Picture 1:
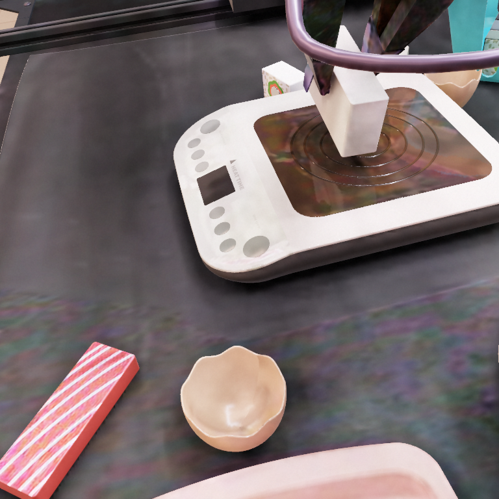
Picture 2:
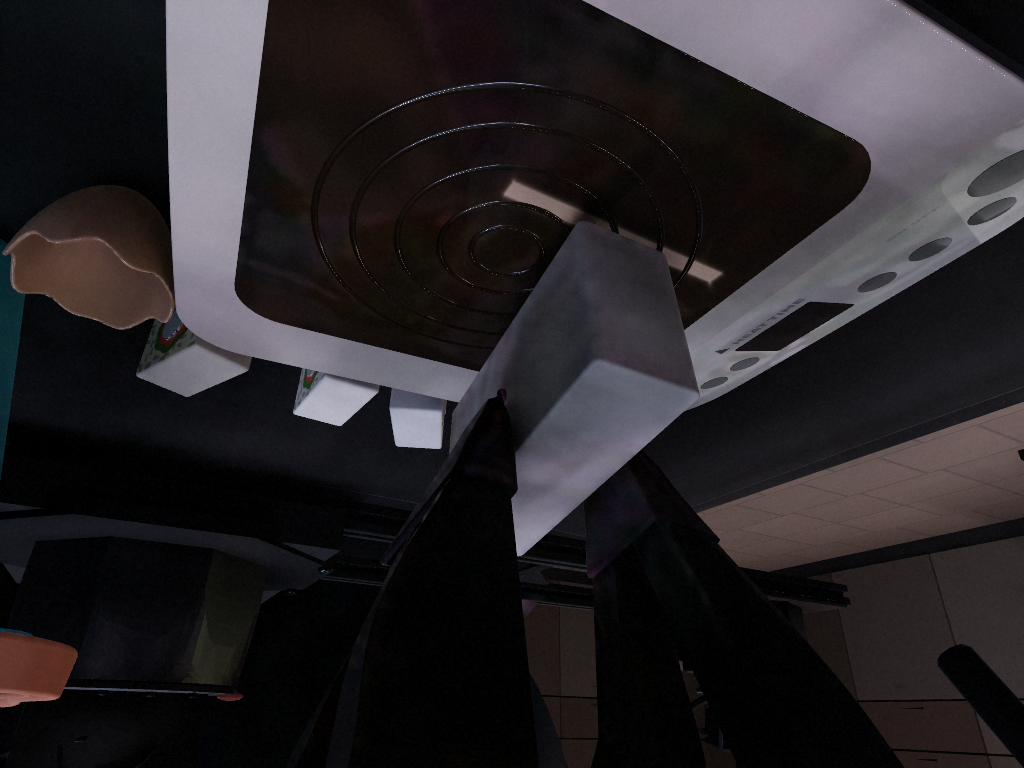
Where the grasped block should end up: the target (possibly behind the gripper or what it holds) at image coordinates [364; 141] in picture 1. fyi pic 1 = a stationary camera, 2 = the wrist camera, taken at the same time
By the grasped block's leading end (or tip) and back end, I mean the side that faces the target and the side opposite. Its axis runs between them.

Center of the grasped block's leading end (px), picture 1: (338, 115)
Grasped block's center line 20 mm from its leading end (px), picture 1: (343, 87)
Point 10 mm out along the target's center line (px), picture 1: (365, 126)
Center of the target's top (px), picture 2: (499, 254)
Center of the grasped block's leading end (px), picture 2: (544, 344)
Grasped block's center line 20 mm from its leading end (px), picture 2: (547, 413)
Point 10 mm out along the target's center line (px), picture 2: (498, 288)
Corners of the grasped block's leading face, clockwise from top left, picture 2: (579, 216), (668, 253), (520, 433), (450, 413)
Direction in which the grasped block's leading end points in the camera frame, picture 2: [0.00, -0.77, 0.64]
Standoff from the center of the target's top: 18 mm
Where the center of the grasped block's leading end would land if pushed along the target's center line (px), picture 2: (544, 283)
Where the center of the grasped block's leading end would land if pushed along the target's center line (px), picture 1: (338, 141)
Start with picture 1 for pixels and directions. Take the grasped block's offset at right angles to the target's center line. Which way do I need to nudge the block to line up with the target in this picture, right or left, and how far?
Right, 15 mm
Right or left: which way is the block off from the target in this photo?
It's off to the left.
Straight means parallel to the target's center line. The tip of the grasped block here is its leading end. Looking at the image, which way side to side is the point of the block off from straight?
Left
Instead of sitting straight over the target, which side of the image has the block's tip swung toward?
Left
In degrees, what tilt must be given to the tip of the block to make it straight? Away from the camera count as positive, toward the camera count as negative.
-9°
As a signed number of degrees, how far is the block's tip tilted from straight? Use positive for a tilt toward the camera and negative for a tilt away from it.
-9°
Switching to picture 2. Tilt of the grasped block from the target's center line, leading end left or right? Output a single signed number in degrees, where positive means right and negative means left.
-1
